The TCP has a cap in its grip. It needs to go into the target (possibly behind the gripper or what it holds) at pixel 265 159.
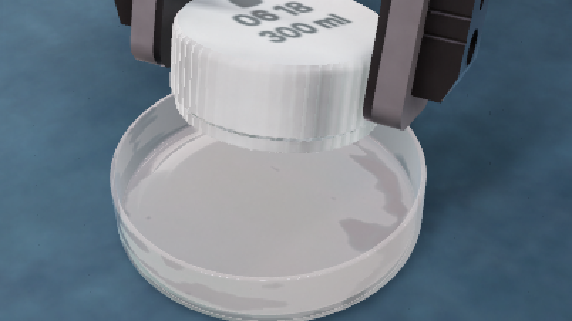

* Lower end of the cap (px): (276, 103)
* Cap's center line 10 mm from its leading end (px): (280, 56)
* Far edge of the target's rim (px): (264, 71)
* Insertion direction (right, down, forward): [0.06, 0.81, 0.59]
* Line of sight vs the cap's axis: 64°
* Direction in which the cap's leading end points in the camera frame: [-0.04, 0.91, 0.42]
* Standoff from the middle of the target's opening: 8.6 mm
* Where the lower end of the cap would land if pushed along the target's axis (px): (277, 138)
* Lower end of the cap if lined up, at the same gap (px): (264, 124)
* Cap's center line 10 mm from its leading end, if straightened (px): (275, 61)
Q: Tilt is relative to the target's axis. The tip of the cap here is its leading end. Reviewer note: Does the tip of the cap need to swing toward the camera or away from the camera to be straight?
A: The tip needs to swing 11° away from the camera.
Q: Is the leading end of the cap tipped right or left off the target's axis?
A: Left
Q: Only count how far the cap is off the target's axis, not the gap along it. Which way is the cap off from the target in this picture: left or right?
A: right
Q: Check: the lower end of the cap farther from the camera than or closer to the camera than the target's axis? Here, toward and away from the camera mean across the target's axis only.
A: Farther
